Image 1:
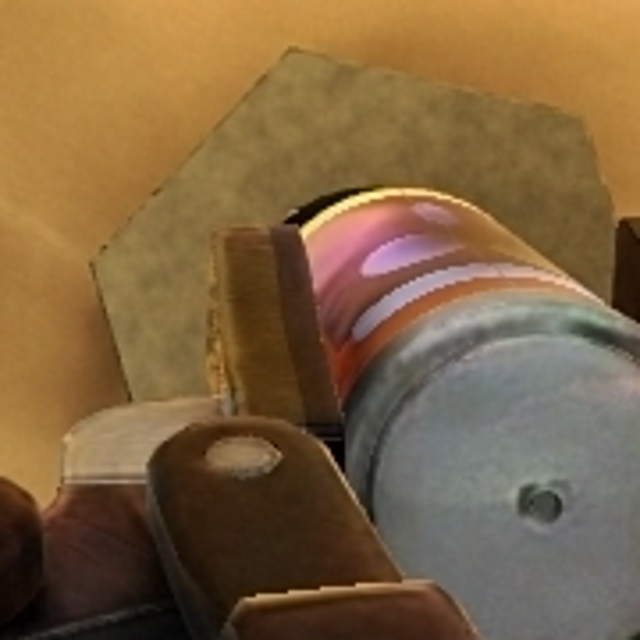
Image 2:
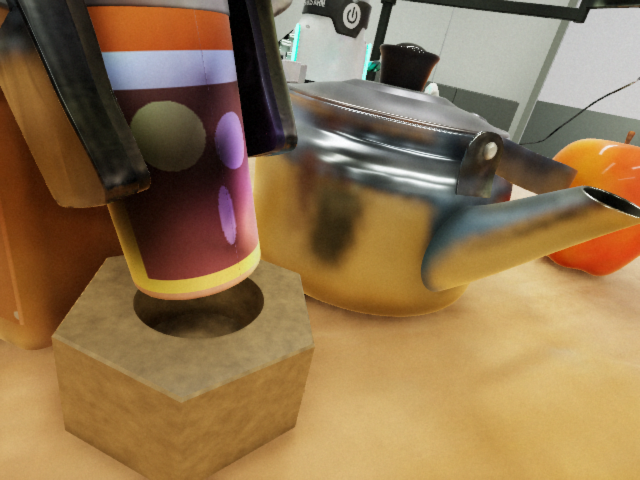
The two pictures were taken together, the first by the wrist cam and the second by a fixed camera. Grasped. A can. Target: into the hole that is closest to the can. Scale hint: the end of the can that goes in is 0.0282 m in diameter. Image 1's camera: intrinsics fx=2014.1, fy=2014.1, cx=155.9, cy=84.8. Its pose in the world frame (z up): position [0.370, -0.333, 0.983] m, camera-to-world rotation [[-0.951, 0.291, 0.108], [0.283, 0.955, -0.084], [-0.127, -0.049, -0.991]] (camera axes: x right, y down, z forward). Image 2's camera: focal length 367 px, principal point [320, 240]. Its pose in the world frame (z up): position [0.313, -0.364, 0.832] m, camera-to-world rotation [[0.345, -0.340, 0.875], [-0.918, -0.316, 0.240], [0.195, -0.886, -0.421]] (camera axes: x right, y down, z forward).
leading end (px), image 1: [400, 324]
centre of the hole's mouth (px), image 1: [376, 333]
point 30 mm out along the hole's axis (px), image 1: [370, 358]
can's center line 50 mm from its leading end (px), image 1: [499, 485]
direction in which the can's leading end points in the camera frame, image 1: [-0.02, -0.11, 0.99]
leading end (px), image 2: [200, 268]
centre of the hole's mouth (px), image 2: [202, 297]
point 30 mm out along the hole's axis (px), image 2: [210, 182]
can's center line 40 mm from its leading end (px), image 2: [162, 78]
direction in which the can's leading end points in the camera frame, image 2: [0.03, 0.89, 0.45]
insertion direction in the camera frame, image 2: [-0.19, 0.89, 0.42]
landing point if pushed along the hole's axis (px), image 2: [197, 304]
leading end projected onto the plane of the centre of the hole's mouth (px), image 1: [401, 317]
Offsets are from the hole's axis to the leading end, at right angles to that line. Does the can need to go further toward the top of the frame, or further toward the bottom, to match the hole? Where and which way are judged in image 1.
Further toward the bottom
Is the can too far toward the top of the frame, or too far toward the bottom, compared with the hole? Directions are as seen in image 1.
Too far toward the top
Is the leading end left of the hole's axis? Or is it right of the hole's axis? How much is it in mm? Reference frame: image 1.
right, 3 mm
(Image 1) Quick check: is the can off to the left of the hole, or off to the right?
It's off to the right.
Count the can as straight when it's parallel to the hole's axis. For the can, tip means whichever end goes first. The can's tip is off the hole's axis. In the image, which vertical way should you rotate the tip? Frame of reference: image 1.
Down
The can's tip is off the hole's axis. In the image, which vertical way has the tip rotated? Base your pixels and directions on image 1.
Up
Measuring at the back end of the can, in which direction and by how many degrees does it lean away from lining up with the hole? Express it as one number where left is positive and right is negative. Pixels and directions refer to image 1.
-8°
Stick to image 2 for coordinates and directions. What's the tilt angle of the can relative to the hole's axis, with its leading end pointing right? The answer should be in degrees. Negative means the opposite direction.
13
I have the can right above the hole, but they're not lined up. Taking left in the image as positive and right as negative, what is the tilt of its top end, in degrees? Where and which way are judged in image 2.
13°
